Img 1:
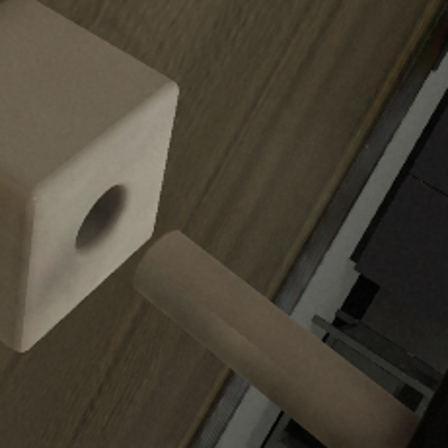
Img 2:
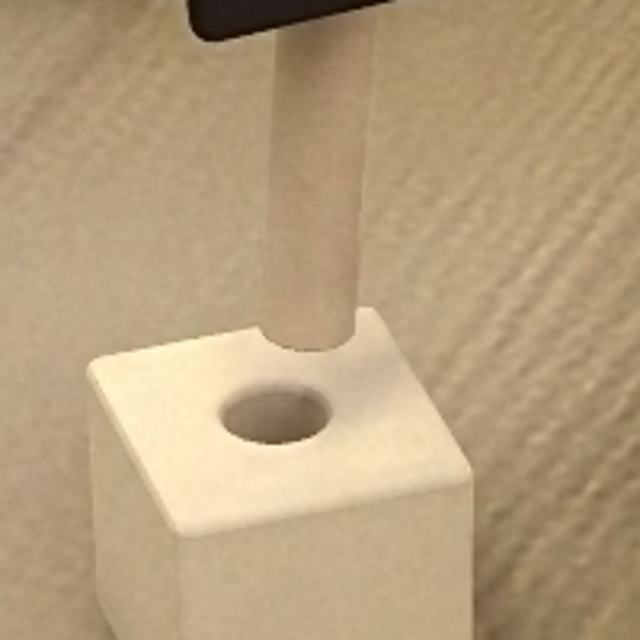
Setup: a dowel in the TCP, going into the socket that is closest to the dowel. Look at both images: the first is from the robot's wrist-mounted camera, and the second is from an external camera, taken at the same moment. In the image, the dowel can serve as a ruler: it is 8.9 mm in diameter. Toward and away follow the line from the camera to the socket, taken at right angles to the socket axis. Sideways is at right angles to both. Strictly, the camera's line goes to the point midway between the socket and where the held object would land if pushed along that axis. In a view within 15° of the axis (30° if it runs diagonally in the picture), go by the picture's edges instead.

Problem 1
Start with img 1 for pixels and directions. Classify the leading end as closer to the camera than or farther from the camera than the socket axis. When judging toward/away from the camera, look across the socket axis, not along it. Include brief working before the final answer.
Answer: Img 1: leading end at [155, 258], socket at [103, 221]
Img 2: leading end at [306, 329], socket at [275, 409]
Let g be the gap along the axis, d the offset away from img 1's camera, and s the offset downward in img 1
s ≈ 0.3 mm
In img 1 it looks 7.8 mm out along the axis: 0.93 g + 0.37 d = 7.8
In img 2 it looks 3.0 mm across the axis (right is positive): -0.81 d + 0.58 s = 3.0
Solving: g = 9.8 mm, d = -3.5 mm
Answer: closer

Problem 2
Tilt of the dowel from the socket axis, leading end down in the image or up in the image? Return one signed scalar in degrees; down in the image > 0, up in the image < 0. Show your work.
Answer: Leading end at [155, 258]
30 mm back along its center line: [355, 417]
If it were straight, that would be at [368, 400]
The difference has a component of 21.2 px down in the image
At about 9.06 px/mm, that's 21.2 / 9.06 = 2.3 mm
Its tail end leans asin(2.3 / 30) = 4° that way, so its leading end points up in the image
Answer: -4

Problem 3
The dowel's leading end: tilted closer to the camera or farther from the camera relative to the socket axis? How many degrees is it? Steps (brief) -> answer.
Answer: If it were straight, the dowel would be seen about 72° from end-on
It's seen about 69° from end-on
Its tail end leans 72 - 69 = 3° closer to the camera, so its leading end points farther from the camera
Answer: 3 degrees farther

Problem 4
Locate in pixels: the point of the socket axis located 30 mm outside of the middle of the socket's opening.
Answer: [300, 352]

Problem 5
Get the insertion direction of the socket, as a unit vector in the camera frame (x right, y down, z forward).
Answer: [-0.79, -0.47, 0.40]

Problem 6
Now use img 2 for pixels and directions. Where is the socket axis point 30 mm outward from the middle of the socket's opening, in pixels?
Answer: [268, 126]

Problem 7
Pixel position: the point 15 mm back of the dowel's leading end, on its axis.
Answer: [316, 183]

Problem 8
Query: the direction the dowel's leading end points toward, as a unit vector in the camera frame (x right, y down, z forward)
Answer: [-0.05, 0.85, 0.52]

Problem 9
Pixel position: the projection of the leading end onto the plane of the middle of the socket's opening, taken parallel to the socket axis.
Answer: [308, 419]

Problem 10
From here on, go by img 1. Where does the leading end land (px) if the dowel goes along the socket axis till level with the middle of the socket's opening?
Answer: [94, 217]
